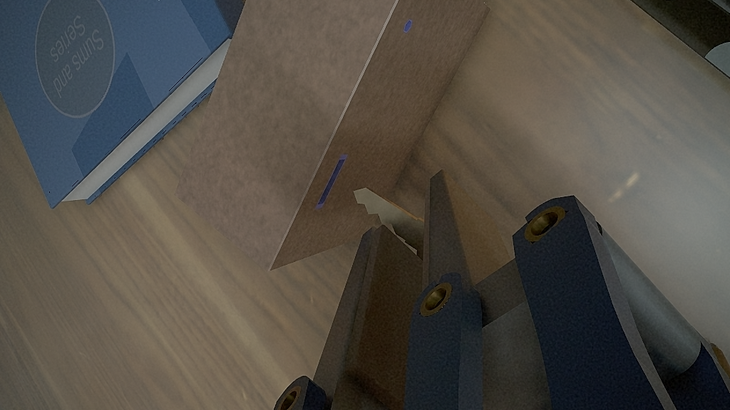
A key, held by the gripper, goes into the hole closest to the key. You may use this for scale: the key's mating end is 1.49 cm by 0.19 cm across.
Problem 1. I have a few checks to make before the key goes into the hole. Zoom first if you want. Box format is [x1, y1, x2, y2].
[260, 110, 430, 280]
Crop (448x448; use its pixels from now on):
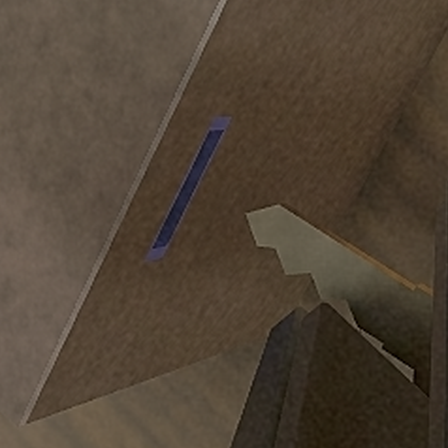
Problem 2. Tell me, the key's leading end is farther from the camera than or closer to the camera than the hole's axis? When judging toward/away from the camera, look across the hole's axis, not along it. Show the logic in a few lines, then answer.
Leading end at (249,211), hole at (187,189)
Gap along the axis ≈ 9.5 mm
Pushed straight in, it lands at (186,167)
Its miss has a component of 13.3 px closer to the camera
Scale that way ≈ 3.55 px/mm
Offset = 13.3 / 3.55 = 3.7 mm
Answer: closer
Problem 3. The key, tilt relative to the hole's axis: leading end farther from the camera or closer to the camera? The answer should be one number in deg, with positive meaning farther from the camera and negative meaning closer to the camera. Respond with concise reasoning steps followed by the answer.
If it were straight, the key would be seen about 69° from end-on
It's seen about 72° from end-on
Its rear end leans 72 - 69 = 3° farther from the camera, so its leading end points closer to the camera
Answer: -3
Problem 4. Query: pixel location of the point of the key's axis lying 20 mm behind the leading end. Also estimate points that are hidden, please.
(394,309)
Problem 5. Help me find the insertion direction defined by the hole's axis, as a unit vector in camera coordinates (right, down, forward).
[-0.77, -0.54, 0.33]
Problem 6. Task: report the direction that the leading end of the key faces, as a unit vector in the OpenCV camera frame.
[-0.80, -0.54, 0.27]
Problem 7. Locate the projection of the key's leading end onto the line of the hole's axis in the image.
(249,232)
